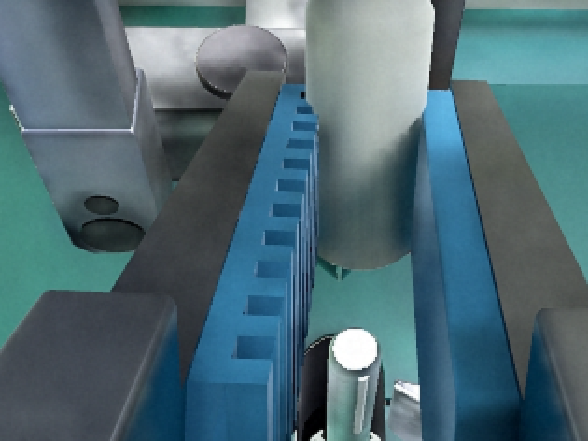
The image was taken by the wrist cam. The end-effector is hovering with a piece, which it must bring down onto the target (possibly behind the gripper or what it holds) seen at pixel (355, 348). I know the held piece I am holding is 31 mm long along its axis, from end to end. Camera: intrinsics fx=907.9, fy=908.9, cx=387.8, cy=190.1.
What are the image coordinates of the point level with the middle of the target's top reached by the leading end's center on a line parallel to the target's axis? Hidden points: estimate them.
(350, 368)
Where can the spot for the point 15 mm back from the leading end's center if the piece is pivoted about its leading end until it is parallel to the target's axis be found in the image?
(367, 152)
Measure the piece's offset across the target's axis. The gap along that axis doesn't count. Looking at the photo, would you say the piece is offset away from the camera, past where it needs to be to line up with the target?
No
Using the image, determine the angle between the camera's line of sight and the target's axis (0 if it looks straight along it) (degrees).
23
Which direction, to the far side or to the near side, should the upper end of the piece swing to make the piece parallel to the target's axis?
near side
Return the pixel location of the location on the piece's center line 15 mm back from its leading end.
(365, 113)
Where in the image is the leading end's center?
(360, 236)
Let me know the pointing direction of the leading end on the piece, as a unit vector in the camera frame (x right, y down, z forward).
[-0.05, 0.78, 0.62]
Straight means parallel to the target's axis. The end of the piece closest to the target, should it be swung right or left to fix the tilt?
It should be swung left.
